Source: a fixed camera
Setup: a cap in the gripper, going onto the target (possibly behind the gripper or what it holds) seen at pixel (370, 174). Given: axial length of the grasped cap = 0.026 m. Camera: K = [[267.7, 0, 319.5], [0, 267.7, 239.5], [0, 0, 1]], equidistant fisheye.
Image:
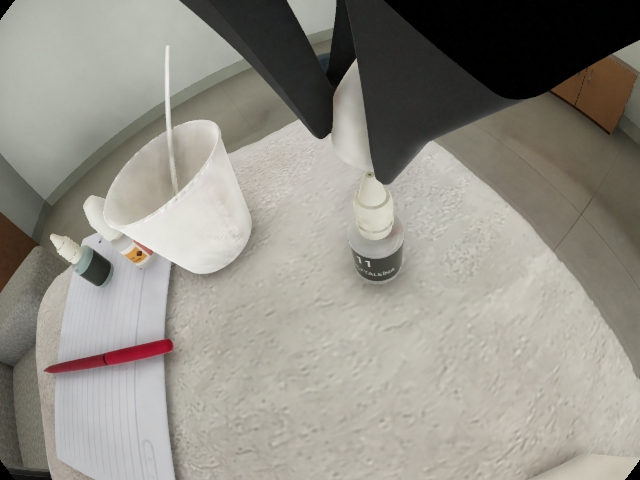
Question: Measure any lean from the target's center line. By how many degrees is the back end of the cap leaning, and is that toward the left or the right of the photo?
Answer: 10°, toward the right.

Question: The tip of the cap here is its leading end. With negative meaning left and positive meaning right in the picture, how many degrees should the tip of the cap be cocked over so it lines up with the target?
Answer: 10°

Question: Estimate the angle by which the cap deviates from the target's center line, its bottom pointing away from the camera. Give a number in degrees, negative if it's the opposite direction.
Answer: +11
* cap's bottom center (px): (367, 142)
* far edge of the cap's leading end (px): (366, 117)
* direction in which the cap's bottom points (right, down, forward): [0.03, 0.36, 0.93]
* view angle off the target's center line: 46°
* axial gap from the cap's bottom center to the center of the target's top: 12.5 mm
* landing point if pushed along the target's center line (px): (370, 175)
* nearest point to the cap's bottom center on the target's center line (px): (367, 141)
